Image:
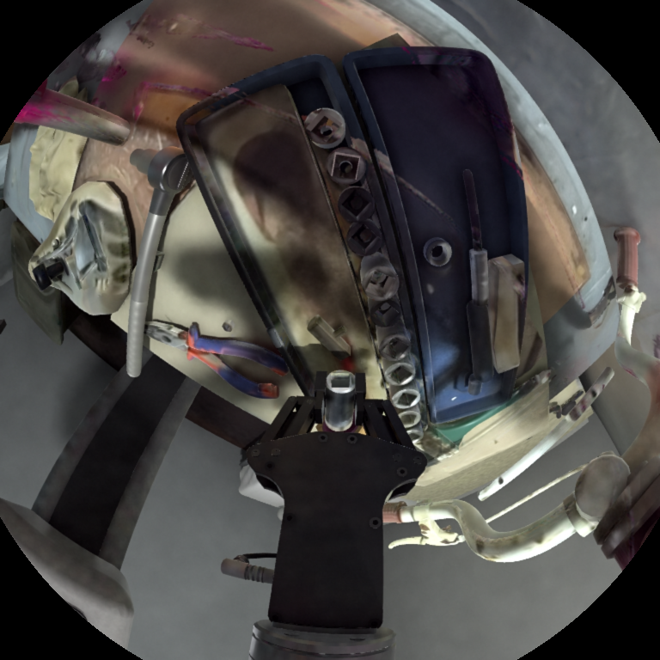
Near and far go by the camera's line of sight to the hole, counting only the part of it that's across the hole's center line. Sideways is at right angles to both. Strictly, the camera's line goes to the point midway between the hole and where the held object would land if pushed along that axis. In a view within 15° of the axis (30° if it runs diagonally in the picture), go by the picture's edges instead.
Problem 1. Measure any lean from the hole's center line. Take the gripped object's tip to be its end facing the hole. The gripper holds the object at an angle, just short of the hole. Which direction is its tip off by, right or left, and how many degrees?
Left, 19 degrees

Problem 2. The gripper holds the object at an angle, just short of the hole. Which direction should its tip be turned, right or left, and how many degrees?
Right, 19 degrees

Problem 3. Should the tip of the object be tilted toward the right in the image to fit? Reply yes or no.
yes

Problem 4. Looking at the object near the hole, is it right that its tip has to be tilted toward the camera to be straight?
Yes
